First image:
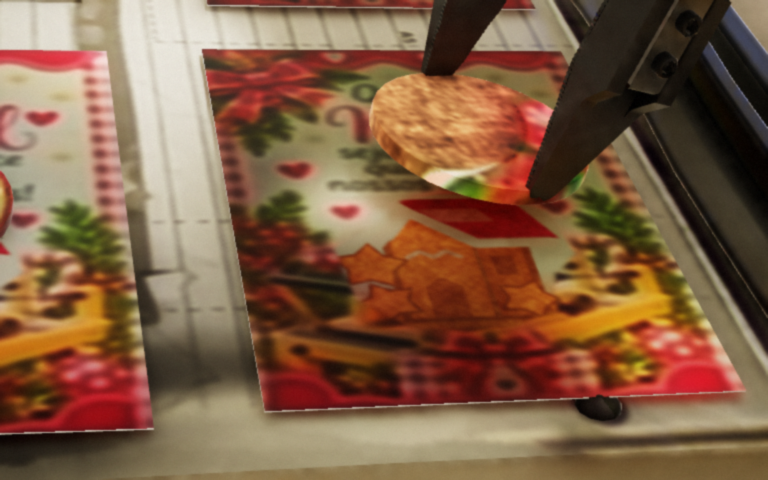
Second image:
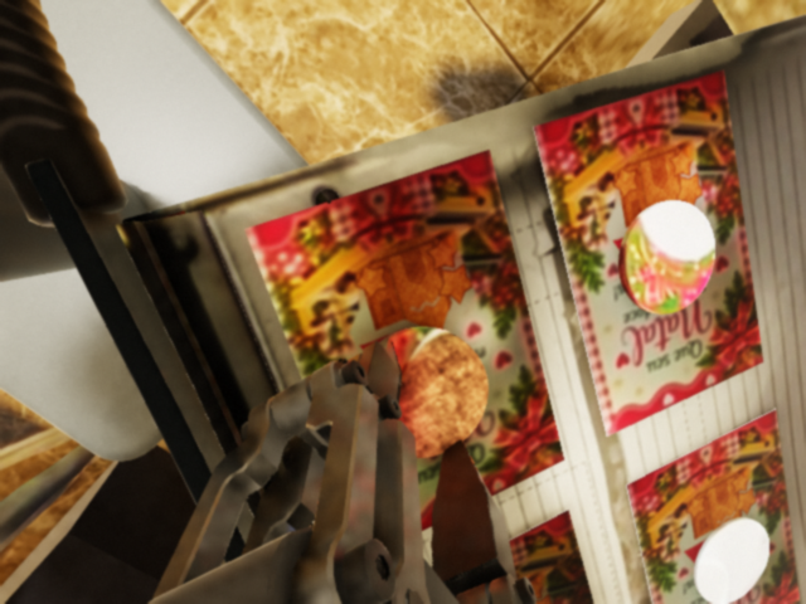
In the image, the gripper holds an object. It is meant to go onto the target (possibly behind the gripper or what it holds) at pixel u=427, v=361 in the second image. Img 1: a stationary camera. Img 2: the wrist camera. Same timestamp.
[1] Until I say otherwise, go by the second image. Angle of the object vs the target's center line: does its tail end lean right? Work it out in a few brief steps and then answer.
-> Leading end at [420, 391]
10 mm back along its center line: [424, 402]
If it were straight, that would be at [428, 400]
The difference has a component of 3.3 px left
At about 2.58 px/mm, that's 3.3 / 2.58 = 1.3 mm
Its tail end leans asin(1.3 / 10) = 7° that way, so its leading end points right
=> No

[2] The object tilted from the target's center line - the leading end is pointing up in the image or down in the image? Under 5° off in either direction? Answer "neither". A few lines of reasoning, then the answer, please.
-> Leading end at [420, 391]
10 mm back along its center line: [424, 402]
If it were straight, that would be at [428, 400]
The difference has a component of 1.1 px down in the image
At about 2.56 px/mm, that's 1.1 / 2.56 = 0.4 mm
Its tail end leans asin(0.4 / 10) = 2° that way, so its leading end points up in the image
=> neither

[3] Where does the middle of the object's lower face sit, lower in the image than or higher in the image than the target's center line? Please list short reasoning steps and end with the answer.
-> Leading end at [420, 391], target at [427, 361]
Gap along the axis ≈ 11.4 mm
Pushed straight on, it lands at [412, 382]
Its miss has a component of 19.7 px down in the image
Scale that way ≈ 2.3 px/mm
Offset = 19.7 / 2.3 = 8.6 mm
=> Lower
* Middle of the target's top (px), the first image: [439, 198]
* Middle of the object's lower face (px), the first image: [477, 143]
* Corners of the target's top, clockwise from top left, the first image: [199, 44], [561, 50], [750, 396], [263, 410]
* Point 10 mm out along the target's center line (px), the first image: [445, 162]
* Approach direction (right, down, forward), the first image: [-0.11, 0.82, 0.56]
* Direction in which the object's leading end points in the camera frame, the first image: [-0.24, 0.82, 0.52]
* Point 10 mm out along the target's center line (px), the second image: [435, 368]
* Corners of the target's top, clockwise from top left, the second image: [241, 224], [490, 149], [566, 463], [369, 558]
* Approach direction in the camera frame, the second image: [-0.26, -0.15, 0.95]
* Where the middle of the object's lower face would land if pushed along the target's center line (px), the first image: [470, 184]
